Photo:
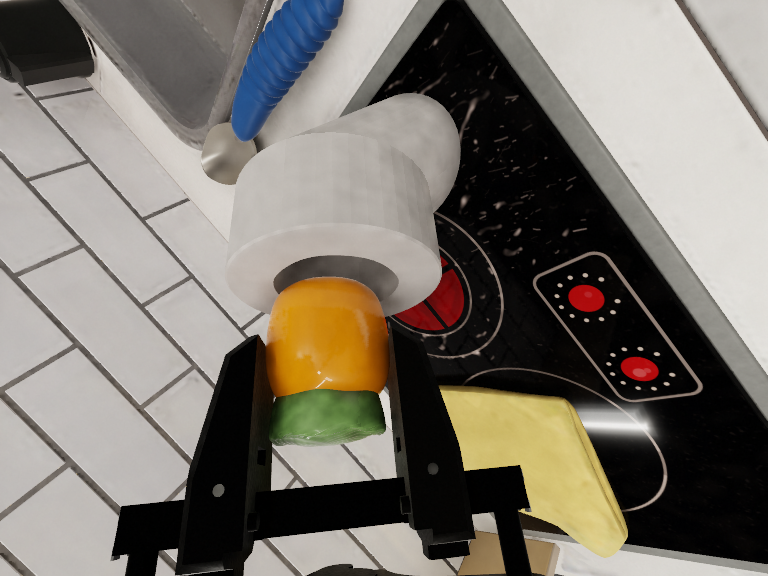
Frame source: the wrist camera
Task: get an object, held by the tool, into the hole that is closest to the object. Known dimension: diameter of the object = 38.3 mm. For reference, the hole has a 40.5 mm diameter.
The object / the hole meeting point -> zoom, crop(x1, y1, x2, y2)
crop(150, 210, 490, 550)
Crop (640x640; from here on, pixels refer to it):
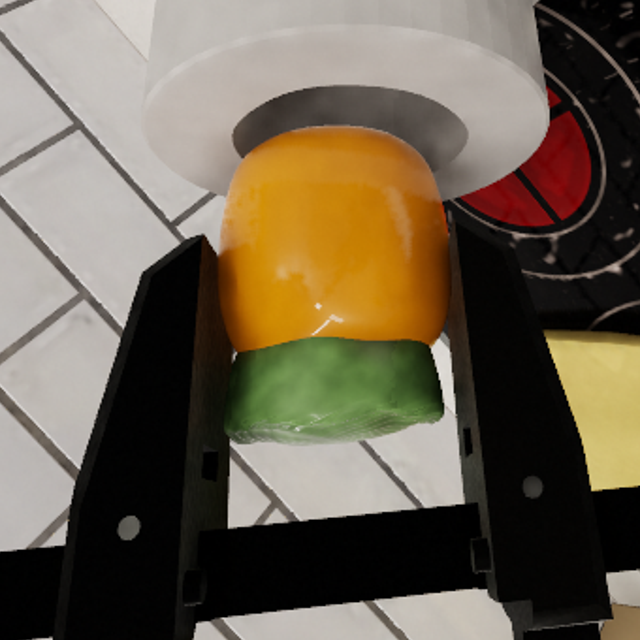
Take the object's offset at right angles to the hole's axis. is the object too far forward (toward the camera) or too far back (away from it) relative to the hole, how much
too far back, 4.1 mm
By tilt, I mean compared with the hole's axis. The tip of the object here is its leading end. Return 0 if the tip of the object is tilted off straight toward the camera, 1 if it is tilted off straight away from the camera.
0
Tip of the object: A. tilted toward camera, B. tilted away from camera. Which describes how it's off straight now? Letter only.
A
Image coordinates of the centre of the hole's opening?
(352,144)
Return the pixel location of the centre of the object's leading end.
(336,156)
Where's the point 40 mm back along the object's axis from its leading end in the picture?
(337,388)
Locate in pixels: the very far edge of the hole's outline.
(352,189)
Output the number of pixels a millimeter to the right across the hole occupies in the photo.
5.7
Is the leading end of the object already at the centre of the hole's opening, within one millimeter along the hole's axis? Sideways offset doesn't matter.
yes
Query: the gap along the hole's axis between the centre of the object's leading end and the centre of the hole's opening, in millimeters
0.4 mm
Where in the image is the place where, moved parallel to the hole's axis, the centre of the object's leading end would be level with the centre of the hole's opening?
(336,154)
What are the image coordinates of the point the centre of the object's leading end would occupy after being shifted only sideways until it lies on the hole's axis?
(352,146)
